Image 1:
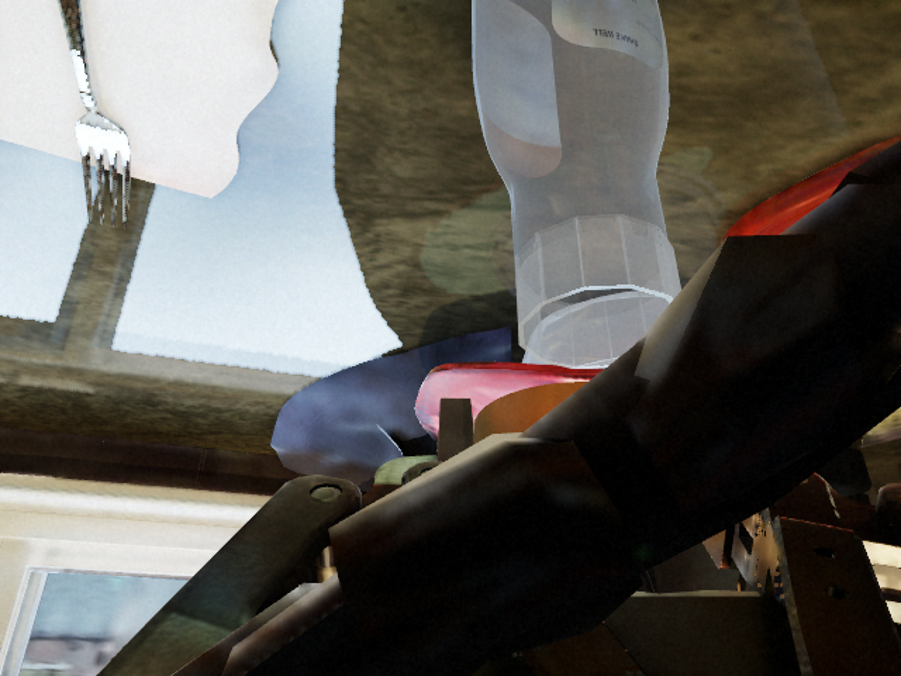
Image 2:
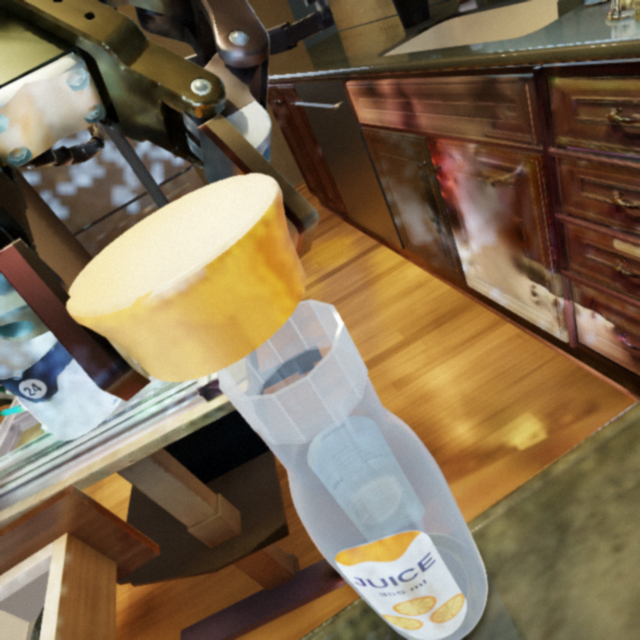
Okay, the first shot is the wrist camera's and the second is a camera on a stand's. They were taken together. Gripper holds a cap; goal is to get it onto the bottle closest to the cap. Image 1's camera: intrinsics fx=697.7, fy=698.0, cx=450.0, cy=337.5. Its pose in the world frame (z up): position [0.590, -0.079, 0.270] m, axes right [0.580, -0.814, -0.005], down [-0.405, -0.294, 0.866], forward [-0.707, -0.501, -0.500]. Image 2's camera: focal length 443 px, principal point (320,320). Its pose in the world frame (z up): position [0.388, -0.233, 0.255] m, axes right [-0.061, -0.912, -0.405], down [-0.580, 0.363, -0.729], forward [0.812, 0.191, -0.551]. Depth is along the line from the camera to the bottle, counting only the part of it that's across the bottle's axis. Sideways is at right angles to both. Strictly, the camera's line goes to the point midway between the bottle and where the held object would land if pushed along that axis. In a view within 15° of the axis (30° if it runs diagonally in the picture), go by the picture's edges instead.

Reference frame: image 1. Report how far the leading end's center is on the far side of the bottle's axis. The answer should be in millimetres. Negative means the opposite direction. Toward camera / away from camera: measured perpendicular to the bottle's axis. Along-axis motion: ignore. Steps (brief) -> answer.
Image 1: leading end at (568,423), bottle at (600,330)
Image 2: leading end at (224,313), bottle at (277,345)
Let g be the gap along the axis, d the offset away from image 1's camera, and s the offset to the right in image 1
s ≈ -9.7 mm
In image 1 it looks 21.1 mm out along the axis: 0.87 g + 0.5 d + 0.02 s = 21.1
In image 2 it looks 13.9 mm out along the axis: 0.83 g - 0.49 d + 0.25 s = 13.9
Solving: g = 22.1 mm, d = 4.1 mm
Answer: 4.1
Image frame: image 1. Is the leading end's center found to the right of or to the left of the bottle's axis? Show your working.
Leading end at (568,423), bottle at (600,330)
Gap along the axis ≈ 22.1 mm
Pushed straight on, it lands at (561,342)
Its miss has a component of 39.6 px to the left
Scale that way ≈ 4.06 px/mm
Offset = 39.6 / 4.06 = 9.8 mm
Answer: left
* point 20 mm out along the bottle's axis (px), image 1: (609,404)
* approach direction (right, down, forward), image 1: [0.00, -0.87, 0.50]
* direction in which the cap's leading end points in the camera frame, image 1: [0.01, -0.87, 0.50]
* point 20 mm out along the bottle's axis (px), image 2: (243,293)
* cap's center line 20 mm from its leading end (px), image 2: (177,247)
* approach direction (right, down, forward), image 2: [0.41, 0.73, 0.55]
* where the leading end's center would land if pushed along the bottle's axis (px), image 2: (266,372)
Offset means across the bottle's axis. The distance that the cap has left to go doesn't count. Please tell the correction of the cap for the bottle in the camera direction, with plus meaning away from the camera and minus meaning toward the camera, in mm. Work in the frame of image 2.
+8.0 mm
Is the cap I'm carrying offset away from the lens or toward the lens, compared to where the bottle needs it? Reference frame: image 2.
It's offset toward the lens.
